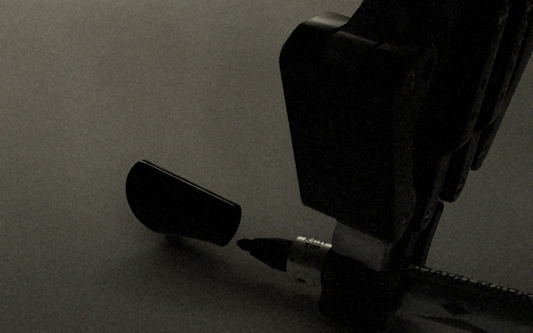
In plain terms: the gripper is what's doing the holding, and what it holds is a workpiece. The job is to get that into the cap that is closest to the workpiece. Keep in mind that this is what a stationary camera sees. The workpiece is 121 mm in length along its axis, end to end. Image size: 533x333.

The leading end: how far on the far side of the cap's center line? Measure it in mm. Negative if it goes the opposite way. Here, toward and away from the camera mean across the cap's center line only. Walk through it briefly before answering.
Leading end at (237, 242), cap at (229, 225)
Gap along the axis ≈ 3.9 mm
Pushed straight in, it lands at (227, 237)
Its miss has a component of 2.8 px away from the camera
Scale that way ≈ 1.13 px/mm
Offset = 2.8 / 1.13 = 2.5 mm
Answer: 2.5
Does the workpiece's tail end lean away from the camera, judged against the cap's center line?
no
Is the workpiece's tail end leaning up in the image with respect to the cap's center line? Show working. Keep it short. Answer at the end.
Leading end at (237, 242)
50 mm back along its center line: (372, 278)
If it were straight, that would be at (371, 301)
The difference has a component of 21.2 px up in the image
At about 3.21 px/mm, that's 21.2 / 3.21 = 6.6 mm
Its tail end leans asin(6.6 / 50) = 8° that way, so its leading end points down in the image
Answer: yes
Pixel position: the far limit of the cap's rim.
(236, 228)
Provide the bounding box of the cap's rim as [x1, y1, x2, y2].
[218, 206, 240, 244]
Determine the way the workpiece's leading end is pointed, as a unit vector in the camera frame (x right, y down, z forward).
[-0.85, -0.18, 0.49]
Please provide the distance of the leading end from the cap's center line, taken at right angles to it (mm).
4.8 mm
